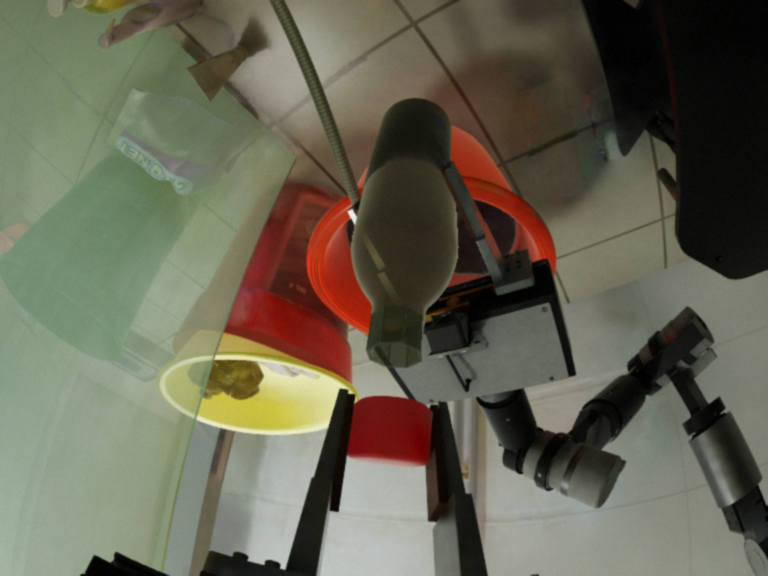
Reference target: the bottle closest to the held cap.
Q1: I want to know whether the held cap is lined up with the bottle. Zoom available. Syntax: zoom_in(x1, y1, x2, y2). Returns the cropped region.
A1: zoom_in(290, 280, 500, 490)
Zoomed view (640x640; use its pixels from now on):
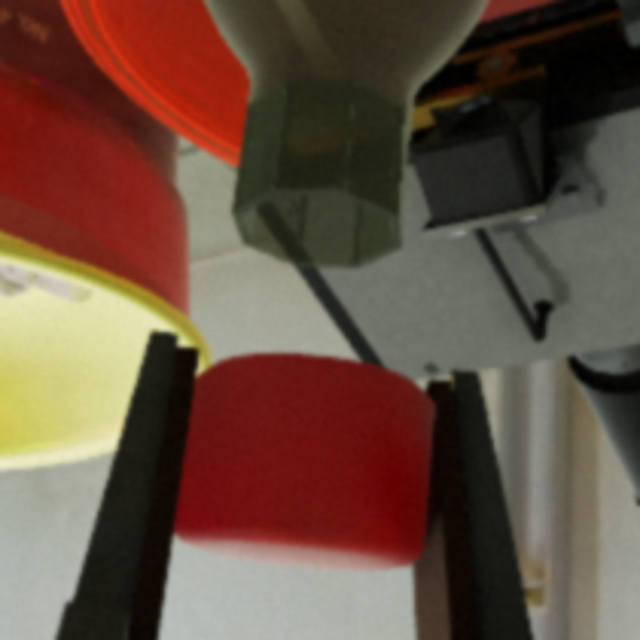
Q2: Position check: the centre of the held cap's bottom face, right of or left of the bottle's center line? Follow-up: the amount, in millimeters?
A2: 1.4 mm right
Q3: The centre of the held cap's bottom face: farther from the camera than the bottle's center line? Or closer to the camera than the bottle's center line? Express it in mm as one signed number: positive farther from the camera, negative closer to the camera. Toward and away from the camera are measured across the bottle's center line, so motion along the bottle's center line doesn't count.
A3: -7.3
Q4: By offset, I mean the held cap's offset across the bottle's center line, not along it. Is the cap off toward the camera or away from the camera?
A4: toward the camera
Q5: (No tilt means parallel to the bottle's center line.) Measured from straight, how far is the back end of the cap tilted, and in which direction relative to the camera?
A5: 5°, away from the camera
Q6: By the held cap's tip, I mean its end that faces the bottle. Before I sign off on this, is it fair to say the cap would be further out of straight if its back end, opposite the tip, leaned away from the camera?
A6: Yes
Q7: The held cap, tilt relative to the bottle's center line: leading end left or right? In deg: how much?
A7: 1° right
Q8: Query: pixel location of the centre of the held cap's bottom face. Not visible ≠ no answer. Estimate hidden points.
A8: [314, 384]
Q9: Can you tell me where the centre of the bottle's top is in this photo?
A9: [317, 231]
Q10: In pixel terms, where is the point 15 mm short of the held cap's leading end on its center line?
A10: [302, 497]
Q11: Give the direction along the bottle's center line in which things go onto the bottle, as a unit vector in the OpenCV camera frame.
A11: [0.09, -0.77, 0.63]
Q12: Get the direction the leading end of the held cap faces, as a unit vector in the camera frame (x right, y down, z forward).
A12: [0.11, -0.83, 0.55]
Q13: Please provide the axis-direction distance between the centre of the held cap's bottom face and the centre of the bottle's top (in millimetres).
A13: 26.7
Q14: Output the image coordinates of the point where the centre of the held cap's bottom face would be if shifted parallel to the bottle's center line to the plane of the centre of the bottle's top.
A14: [329, 208]
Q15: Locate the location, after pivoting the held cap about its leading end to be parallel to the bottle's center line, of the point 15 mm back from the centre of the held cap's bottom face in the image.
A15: [304, 495]
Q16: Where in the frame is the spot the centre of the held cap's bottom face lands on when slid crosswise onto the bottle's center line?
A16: [302, 402]
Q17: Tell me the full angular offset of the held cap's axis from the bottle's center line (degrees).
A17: 5
